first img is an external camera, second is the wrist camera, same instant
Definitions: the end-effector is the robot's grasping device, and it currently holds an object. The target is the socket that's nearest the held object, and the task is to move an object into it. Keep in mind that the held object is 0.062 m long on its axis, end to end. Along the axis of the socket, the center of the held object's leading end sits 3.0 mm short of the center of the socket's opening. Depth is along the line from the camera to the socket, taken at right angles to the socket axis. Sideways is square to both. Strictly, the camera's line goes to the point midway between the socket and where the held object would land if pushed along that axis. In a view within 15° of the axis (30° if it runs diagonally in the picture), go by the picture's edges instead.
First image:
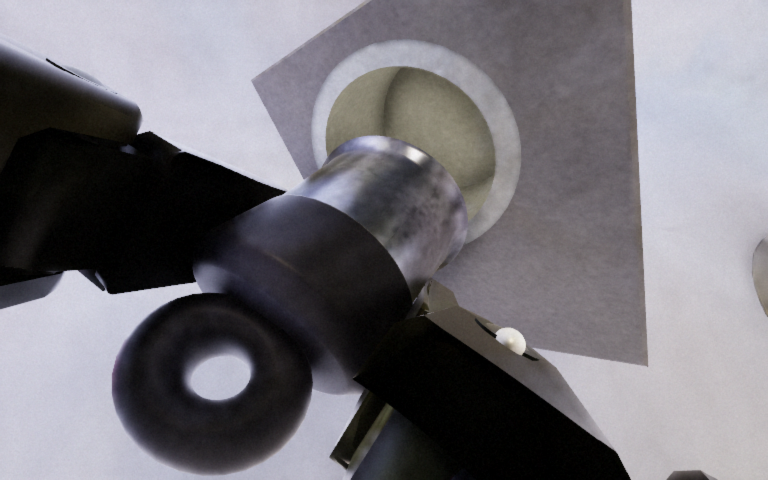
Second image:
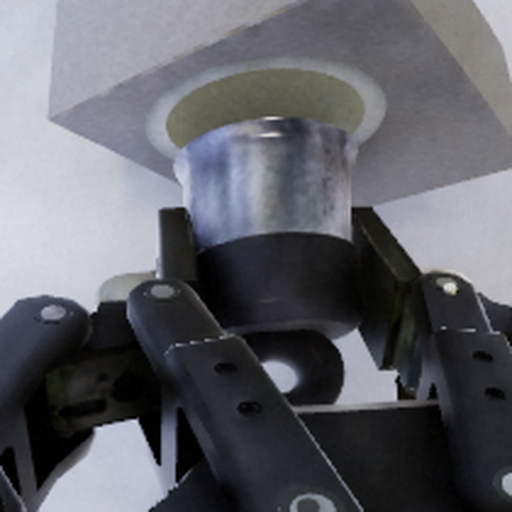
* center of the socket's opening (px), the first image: [399, 164]
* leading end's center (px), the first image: [386, 212]
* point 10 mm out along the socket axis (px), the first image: [377, 183]
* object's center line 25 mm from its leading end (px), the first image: [326, 274]
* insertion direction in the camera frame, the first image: [0.50, -0.56, 0.66]
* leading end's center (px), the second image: [265, 161]
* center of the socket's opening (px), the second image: [265, 122]
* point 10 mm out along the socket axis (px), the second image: [268, 163]
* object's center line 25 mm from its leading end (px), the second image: [272, 263]
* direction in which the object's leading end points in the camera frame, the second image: [-0.01, -0.96, 0.29]
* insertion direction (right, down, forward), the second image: [-0.01, -0.96, 0.29]
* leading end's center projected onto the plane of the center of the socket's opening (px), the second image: [264, 149]
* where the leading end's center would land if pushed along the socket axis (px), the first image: [391, 207]

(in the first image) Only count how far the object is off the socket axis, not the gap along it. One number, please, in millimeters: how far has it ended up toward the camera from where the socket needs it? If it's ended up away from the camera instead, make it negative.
-11.2 mm

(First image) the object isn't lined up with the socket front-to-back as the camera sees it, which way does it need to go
forward, toward the camera

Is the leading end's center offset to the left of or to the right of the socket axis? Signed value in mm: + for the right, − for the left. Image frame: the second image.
-0.5
